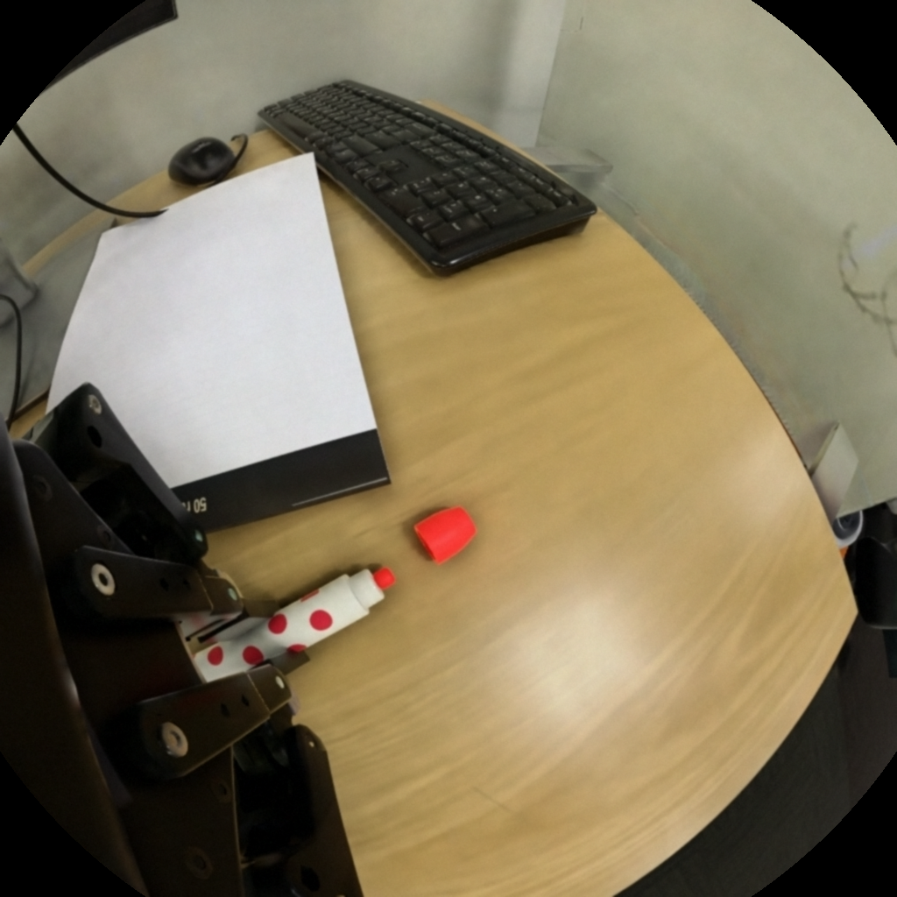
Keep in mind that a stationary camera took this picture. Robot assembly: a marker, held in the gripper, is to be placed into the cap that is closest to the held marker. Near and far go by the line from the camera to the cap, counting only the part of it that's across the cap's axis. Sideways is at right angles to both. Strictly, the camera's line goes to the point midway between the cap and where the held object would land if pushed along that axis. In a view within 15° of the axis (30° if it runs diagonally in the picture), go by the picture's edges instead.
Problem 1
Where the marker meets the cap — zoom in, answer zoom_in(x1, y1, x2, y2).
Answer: zoom_in(220, 470, 450, 700)
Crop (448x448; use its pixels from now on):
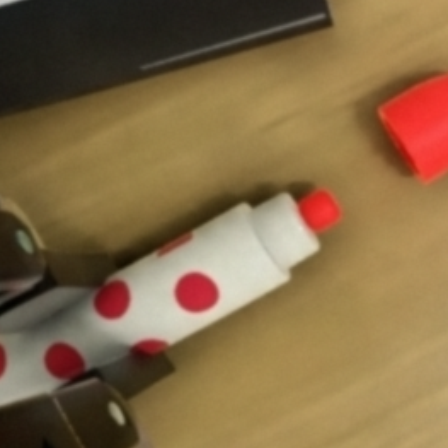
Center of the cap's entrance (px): [401, 146]
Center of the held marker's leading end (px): [335, 201]
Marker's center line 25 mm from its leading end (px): [223, 265]
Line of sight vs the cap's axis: 85 degrees
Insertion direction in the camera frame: [0.84, -0.48, 0.27]
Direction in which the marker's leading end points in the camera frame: [0.84, -0.48, 0.27]
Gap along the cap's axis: 16 mm
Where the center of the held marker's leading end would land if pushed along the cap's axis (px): [408, 156]
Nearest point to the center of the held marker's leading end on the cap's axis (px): [328, 190]
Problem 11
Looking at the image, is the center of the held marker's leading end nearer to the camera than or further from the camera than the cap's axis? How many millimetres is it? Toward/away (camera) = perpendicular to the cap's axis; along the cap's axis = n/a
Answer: Can't tell exactly from this view: probably between 7 mm nearer and 9 mm further. A closer look or another angle would help.
